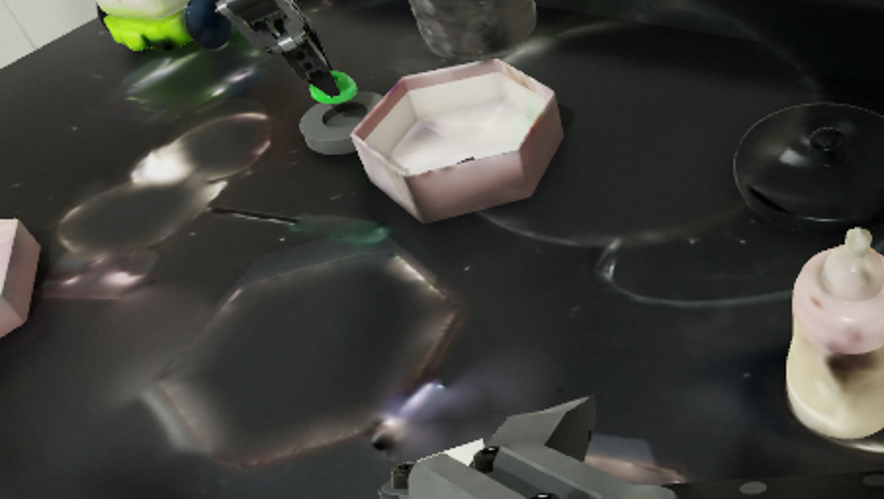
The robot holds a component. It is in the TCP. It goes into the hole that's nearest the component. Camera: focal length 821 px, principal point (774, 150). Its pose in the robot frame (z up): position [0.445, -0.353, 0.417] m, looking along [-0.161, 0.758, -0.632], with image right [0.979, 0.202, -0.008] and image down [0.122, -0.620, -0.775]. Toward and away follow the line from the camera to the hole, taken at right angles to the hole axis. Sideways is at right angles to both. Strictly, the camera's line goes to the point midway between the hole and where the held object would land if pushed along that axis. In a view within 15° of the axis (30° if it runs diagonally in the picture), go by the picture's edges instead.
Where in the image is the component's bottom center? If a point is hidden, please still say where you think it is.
(334, 92)
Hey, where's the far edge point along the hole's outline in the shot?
(340, 104)
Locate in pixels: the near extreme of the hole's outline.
(349, 125)
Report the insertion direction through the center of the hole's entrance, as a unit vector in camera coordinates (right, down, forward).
[0.01, 0.77, 0.63]
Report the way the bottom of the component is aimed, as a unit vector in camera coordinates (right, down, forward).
[-0.19, 0.78, 0.59]
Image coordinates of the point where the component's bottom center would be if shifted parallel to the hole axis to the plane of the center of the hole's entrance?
(343, 114)
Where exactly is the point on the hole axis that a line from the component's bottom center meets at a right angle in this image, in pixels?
(335, 92)
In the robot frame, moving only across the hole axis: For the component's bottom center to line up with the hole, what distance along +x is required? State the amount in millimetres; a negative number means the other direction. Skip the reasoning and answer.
1
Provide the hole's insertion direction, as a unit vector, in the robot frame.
[0.00, 0.00, -1.00]
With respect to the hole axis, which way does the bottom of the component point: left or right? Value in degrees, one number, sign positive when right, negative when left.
-11
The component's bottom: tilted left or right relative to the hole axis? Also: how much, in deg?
Left, 11°
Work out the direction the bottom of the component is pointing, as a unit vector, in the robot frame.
[-0.19, -0.08, -0.98]
